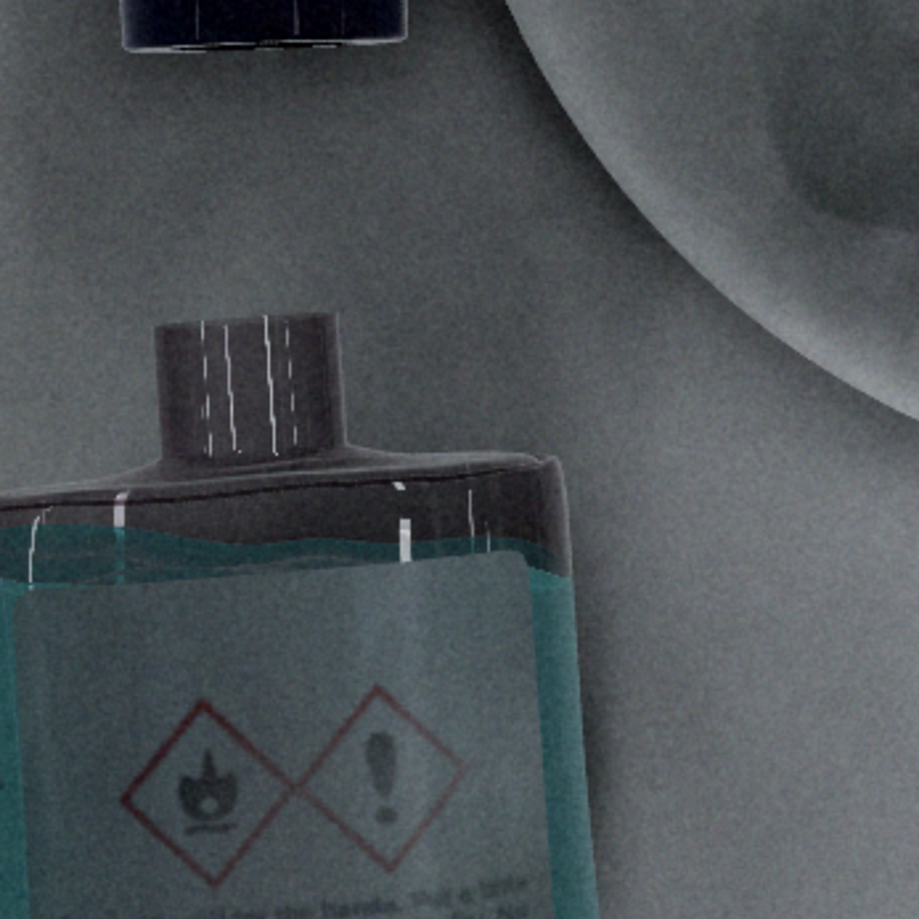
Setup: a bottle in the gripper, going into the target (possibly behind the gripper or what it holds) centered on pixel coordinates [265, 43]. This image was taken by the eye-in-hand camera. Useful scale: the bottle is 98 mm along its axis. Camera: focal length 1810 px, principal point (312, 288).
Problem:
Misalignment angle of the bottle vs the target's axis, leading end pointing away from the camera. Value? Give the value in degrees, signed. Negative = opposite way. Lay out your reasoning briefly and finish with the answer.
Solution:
If it were straight, the bottle would be seen about 96° from end-on
It's seen about 88° from end-on
Its tail end leans 96 - 88 = 8° toward the camera, so its leading end points away from the camera
Answer: 8

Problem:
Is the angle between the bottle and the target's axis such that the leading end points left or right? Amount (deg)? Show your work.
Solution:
Leading end at (244, 320)
30 mm back along its center line: (272, 696)
If it were straight, that would be at (266, 683)
The difference has a component of 4.9 px right
At about 12.39 px/mm, that's 4.9 / 12.39 = 0.4 mm
Its tail end leans asin(0.4 / 30) = 1° that way, so its leading end points left
Answer: Left, 1°

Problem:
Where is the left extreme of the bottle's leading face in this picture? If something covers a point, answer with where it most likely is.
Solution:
(151, 327)

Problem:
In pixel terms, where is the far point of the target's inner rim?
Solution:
(264, 47)

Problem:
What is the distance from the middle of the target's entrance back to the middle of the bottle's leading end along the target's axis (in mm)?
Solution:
21.9 mm

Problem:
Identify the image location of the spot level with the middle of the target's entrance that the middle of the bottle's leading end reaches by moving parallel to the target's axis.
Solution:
(228, 47)
